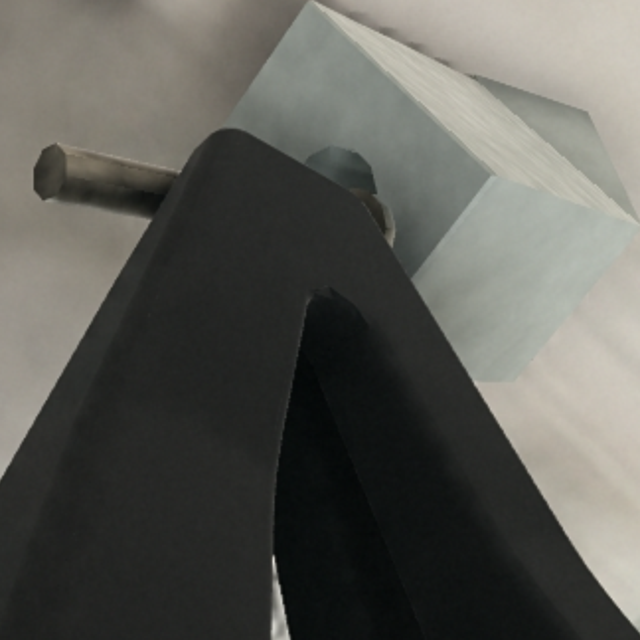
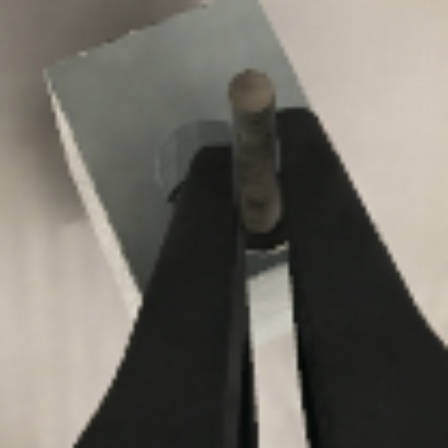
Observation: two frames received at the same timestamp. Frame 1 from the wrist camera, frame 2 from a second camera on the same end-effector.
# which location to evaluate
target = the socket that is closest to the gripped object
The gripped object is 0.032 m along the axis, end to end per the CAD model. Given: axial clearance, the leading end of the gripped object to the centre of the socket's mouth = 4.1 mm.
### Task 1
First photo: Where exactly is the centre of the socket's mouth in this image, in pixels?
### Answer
[331, 200]

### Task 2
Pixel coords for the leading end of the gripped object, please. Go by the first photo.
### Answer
[369, 235]

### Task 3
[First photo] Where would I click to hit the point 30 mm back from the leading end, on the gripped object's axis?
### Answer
[81, 178]

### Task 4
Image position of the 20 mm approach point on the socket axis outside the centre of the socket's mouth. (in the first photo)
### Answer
[180, 163]

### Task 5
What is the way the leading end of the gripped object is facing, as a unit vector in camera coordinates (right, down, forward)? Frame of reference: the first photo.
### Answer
[0.61, 0.17, 0.77]

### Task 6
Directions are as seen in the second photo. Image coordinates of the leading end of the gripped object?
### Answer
[260, 222]

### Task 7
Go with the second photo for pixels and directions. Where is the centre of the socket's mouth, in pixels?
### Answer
[207, 167]

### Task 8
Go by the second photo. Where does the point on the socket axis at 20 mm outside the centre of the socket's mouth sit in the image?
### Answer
[207, 97]

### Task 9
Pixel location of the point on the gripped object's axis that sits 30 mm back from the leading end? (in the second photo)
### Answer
[251, 103]

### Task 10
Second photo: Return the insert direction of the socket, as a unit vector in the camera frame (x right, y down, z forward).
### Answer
[0.02, 0.40, 0.92]

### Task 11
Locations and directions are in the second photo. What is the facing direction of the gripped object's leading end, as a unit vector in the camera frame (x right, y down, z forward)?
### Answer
[0.07, 0.43, 0.90]

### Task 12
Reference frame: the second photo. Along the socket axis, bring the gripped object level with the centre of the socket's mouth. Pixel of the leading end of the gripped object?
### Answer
[259, 234]

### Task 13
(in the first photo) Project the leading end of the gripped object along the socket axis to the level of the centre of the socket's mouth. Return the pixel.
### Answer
[395, 241]

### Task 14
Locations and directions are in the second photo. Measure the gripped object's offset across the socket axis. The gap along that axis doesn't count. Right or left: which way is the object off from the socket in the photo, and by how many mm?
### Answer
Right, 6 mm

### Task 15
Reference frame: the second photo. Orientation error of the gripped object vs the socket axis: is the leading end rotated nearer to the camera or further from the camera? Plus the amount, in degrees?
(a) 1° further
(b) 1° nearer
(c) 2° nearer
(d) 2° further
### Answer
c

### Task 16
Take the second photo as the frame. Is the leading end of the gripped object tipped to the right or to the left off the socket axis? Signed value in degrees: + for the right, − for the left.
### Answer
+3

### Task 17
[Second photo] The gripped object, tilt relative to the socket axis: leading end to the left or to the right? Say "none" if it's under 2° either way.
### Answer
Right

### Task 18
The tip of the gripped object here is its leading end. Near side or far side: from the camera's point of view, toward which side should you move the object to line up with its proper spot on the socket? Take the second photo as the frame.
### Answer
Far side

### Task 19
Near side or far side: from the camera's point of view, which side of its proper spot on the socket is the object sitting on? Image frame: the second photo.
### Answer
Near side
